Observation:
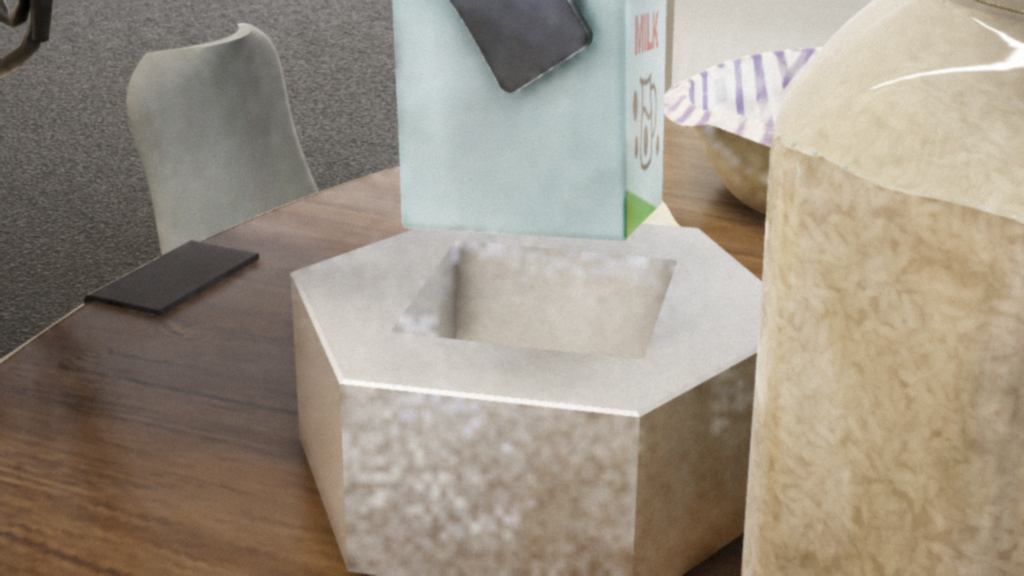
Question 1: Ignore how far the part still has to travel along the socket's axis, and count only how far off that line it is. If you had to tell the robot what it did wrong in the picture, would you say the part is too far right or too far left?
I'd say it's too far left.
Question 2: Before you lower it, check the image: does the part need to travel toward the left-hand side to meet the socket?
No
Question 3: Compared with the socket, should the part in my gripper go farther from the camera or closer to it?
It should go closer to the camera.
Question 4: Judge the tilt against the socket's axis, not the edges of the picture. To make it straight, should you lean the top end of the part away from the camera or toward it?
toward
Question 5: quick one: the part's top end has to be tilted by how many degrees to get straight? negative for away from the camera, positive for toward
+10.3°
